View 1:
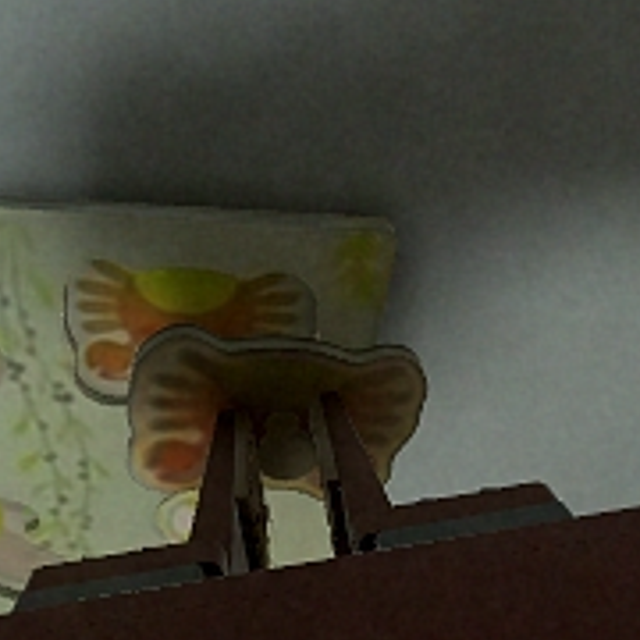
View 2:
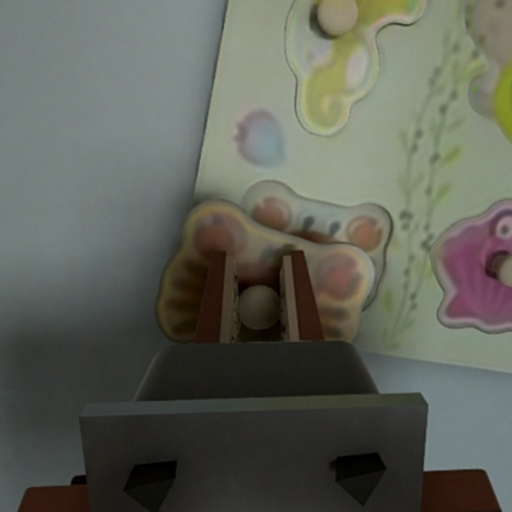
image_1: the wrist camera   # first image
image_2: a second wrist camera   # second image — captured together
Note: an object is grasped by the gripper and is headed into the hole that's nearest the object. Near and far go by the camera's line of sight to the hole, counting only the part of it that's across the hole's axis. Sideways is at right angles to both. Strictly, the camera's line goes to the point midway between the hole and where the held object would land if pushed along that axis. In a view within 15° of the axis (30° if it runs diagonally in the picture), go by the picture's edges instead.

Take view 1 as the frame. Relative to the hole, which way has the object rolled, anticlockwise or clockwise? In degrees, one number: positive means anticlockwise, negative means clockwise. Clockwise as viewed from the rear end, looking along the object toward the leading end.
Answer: -6
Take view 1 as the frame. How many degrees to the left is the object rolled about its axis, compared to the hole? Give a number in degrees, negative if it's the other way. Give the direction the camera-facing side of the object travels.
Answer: -6
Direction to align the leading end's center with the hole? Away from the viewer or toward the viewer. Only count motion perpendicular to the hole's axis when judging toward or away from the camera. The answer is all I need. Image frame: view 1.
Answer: away
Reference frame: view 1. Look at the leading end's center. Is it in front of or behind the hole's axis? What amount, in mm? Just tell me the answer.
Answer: in front, 8 mm
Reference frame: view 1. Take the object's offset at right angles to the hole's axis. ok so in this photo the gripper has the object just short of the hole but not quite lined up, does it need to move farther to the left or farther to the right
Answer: farther to the left
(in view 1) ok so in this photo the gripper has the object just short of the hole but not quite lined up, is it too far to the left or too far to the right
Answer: too far to the right
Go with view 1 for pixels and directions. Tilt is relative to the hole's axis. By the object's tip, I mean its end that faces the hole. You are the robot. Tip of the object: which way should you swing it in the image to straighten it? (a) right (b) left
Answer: a
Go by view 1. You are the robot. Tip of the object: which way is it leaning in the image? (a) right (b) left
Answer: b
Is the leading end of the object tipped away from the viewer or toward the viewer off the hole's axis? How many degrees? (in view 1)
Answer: toward, 1°
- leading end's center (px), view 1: (271, 414)
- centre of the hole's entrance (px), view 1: (190, 343)
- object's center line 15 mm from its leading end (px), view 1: (278, 470)
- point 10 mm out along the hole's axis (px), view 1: (187, 371)
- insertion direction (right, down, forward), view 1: [0.02, -0.60, 0.80]
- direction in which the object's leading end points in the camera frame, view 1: [-0.08, -0.61, 0.79]
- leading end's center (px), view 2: (265, 292)
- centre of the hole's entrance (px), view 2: (311, 252)
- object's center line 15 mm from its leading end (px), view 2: (266, 308)
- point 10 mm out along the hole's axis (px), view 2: (317, 259)
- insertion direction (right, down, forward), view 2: [-0.15, -0.27, 0.95]
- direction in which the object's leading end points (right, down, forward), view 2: [-0.06, -0.24, 0.97]
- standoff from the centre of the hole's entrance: 31 mm
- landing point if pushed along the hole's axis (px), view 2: (256, 265)
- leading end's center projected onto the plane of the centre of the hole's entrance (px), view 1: (270, 321)
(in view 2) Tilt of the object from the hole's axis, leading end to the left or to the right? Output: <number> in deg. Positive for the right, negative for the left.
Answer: 4
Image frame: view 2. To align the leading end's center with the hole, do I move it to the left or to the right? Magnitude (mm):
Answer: right, 19 mm
